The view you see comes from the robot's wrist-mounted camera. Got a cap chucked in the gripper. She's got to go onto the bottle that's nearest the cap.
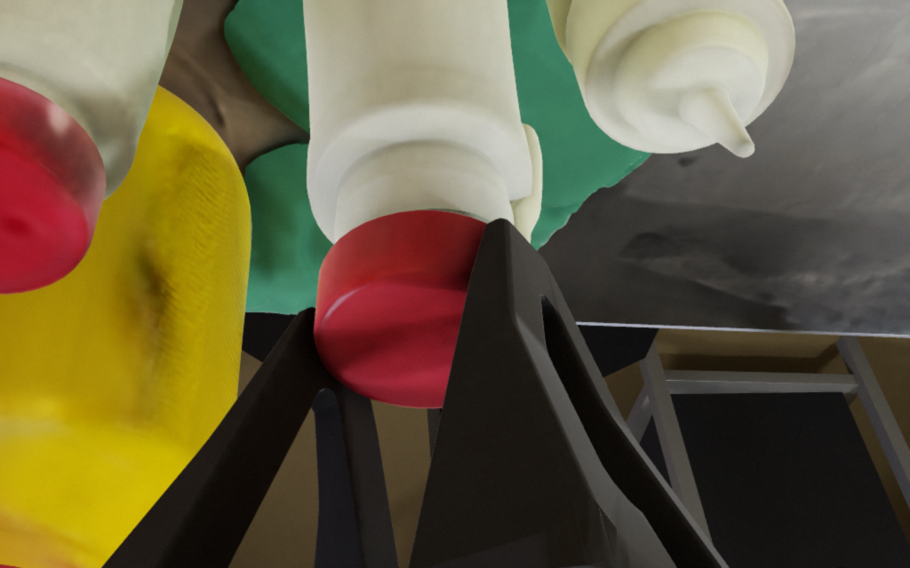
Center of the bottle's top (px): [431, 273]
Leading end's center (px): [426, 287]
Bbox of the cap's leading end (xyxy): [319, 209, 533, 354]
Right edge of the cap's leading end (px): [534, 284]
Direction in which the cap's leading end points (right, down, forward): [-0.01, -0.74, 0.68]
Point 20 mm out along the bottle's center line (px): [439, 361]
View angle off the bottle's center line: 48°
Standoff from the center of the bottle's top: 4.6 mm
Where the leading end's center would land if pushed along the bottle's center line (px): [424, 269]
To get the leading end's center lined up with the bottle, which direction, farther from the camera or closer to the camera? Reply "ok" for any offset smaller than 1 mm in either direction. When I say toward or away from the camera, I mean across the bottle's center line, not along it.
Farther
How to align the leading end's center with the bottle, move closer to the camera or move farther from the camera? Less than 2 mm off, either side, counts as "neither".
neither
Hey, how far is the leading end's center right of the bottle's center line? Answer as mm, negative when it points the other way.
-1.1
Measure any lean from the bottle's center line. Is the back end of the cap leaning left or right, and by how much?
Left, 4°
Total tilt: 4°
